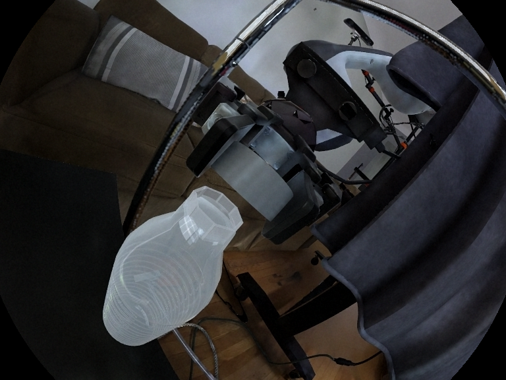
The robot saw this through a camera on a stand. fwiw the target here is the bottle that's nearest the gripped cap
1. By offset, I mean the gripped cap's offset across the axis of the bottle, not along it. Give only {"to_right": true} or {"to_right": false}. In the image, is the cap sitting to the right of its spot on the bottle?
{"to_right": true}
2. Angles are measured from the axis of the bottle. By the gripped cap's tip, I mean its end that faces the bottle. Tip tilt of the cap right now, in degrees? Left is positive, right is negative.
+1.9°
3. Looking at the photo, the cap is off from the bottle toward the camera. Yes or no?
Yes
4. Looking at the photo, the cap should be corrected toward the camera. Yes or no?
No
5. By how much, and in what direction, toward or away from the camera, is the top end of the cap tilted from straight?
21.6° away from the camera
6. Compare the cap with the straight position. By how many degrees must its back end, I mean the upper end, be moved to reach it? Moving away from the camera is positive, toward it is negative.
-21.6°
